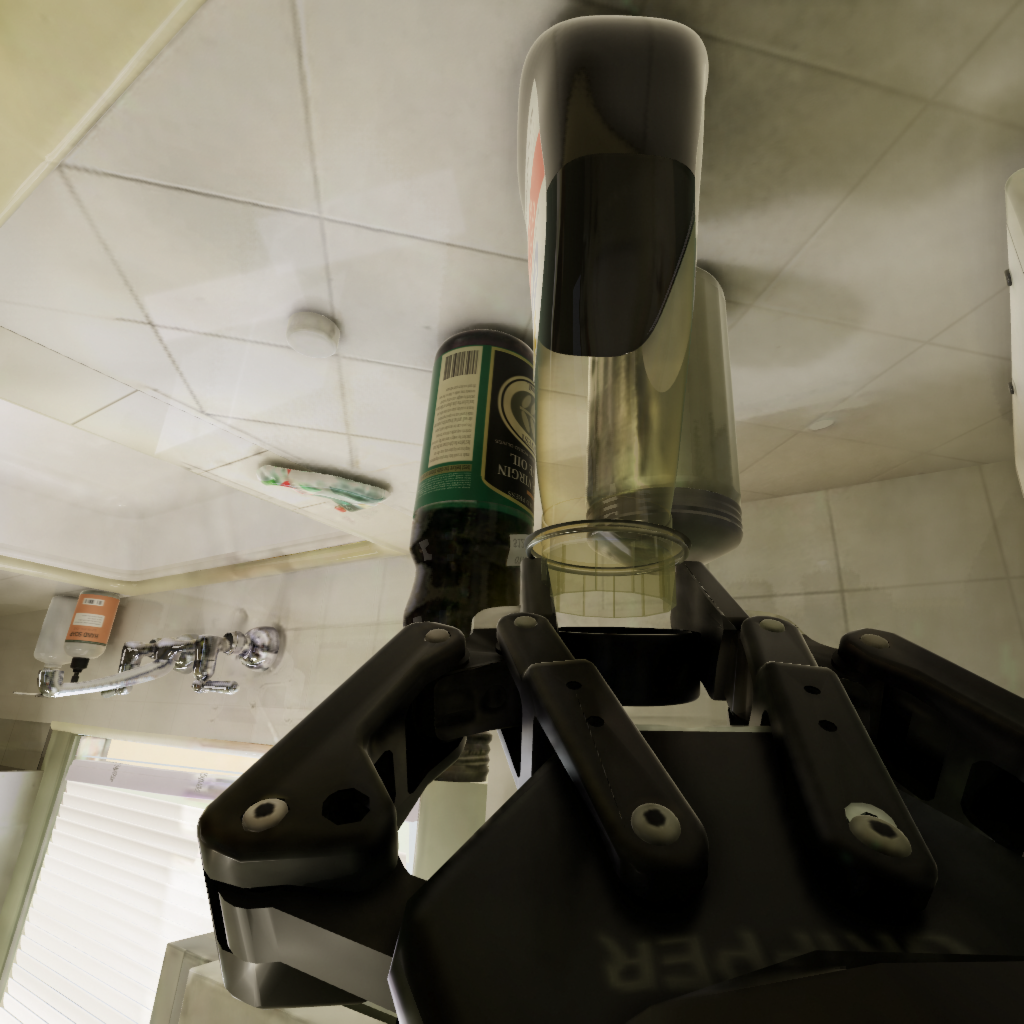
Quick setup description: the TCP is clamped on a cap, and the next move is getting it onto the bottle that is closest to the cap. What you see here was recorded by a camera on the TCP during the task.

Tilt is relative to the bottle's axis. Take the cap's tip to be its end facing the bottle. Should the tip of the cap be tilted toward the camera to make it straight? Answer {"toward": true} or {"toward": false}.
{"toward": false}

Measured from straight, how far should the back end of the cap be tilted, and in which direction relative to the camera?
12°, toward the camera

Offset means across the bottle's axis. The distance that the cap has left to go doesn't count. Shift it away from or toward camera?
Toward

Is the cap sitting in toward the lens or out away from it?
out

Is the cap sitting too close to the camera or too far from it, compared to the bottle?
Too far

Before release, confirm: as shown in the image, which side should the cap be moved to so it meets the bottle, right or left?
Left

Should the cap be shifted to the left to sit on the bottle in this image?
Yes

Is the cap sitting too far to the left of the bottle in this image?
No
